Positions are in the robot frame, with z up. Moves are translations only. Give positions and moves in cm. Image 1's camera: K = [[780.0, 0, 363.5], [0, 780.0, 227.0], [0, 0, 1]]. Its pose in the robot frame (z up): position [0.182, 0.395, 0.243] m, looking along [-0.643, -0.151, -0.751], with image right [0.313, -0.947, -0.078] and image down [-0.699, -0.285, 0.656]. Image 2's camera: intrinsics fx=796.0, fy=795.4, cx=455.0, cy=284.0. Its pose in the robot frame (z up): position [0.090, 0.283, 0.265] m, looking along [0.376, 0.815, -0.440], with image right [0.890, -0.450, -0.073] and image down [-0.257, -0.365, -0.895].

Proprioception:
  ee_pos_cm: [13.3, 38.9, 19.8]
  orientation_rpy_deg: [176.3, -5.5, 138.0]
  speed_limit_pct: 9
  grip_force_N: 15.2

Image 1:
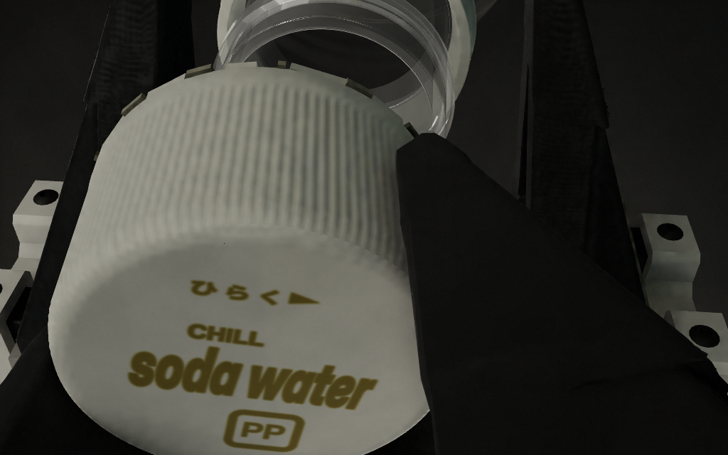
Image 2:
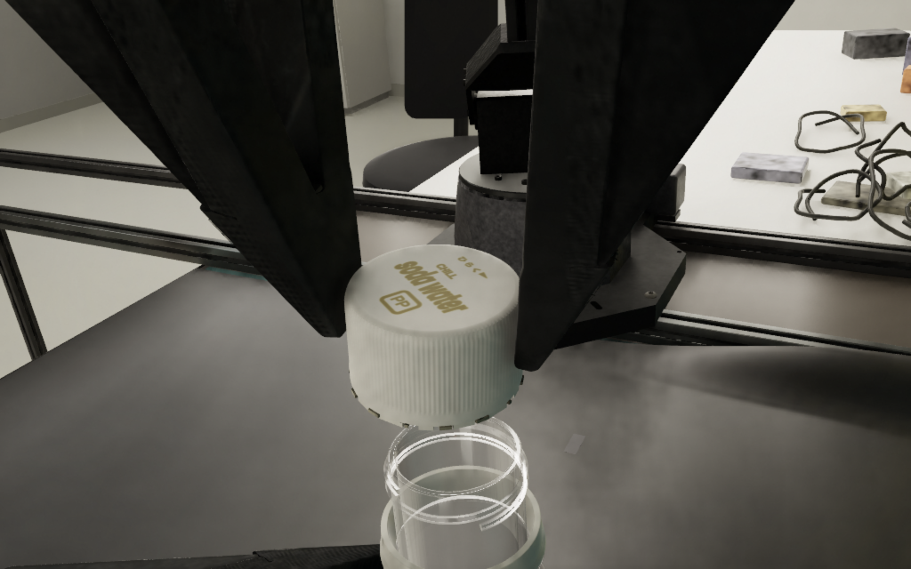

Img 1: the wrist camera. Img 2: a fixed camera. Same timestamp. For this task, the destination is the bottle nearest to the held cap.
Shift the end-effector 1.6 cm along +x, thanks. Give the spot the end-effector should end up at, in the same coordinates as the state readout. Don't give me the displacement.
[14.9, 38.9, 19.8]
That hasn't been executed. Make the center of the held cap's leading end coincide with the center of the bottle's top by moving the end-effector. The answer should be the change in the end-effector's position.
[0.0, -0.4, -1.5]
